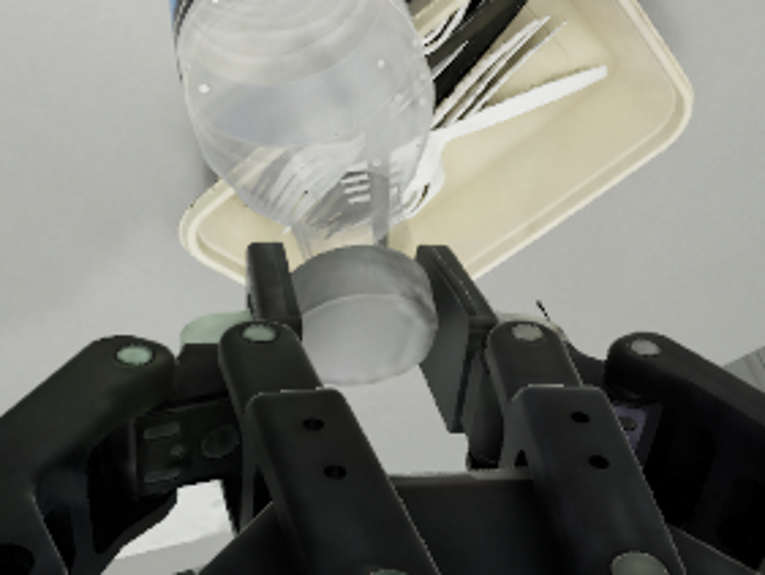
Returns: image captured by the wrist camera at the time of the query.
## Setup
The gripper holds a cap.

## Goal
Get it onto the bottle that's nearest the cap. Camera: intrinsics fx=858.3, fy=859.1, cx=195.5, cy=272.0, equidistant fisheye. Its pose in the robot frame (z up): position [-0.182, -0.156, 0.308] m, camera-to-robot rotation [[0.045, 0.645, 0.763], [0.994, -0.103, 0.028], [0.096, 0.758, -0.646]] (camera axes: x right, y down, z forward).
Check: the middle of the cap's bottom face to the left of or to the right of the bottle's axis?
left

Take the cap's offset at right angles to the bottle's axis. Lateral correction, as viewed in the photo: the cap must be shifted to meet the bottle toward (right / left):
Right

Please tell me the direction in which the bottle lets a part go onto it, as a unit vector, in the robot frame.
[0.00, 0.00, -1.00]

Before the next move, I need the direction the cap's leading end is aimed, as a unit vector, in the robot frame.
[0.01, 0.09, -1.00]

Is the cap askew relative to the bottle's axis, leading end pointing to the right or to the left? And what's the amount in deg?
5° right

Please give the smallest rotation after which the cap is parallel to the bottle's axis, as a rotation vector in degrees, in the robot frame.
[-5, 0, 0]

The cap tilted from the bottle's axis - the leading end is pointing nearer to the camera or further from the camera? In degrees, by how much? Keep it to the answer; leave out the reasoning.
2° further

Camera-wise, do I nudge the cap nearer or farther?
farther

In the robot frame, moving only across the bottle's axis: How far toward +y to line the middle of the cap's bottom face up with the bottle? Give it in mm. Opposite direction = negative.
4.0

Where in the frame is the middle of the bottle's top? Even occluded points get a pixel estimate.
(355, 244)

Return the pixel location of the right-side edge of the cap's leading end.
(428, 278)

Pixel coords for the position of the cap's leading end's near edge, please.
(339, 244)

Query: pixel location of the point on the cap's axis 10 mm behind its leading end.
(359, 336)

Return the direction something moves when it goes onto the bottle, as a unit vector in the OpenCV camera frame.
[-0.10, -0.76, 0.65]

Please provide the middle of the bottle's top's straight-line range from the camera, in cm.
17.7 cm

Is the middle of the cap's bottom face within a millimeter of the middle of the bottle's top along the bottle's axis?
no

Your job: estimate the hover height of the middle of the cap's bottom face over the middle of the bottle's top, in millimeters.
14.6

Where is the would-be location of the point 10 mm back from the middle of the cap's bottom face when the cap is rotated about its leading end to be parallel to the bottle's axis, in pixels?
(364, 335)

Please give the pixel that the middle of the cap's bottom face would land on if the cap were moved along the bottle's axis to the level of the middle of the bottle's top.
(338, 238)

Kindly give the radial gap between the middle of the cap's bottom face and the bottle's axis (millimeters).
4.6

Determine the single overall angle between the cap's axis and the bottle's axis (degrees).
5
